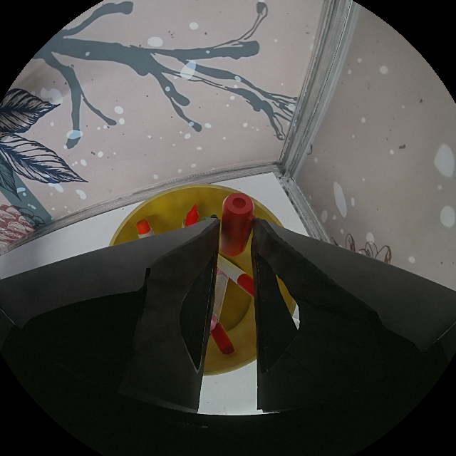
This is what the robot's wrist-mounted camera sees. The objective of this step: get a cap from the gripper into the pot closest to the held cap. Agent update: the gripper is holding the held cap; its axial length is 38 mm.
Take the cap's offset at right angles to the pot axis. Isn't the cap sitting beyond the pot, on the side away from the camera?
Yes
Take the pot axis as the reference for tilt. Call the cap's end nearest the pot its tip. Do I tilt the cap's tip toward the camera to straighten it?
No.
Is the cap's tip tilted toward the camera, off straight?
Yes.
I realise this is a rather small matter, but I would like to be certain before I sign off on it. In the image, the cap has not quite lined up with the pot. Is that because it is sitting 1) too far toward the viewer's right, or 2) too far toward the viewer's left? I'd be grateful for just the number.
1
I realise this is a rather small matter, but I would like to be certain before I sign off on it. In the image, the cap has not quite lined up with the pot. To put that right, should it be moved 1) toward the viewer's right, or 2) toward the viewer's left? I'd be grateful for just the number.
2
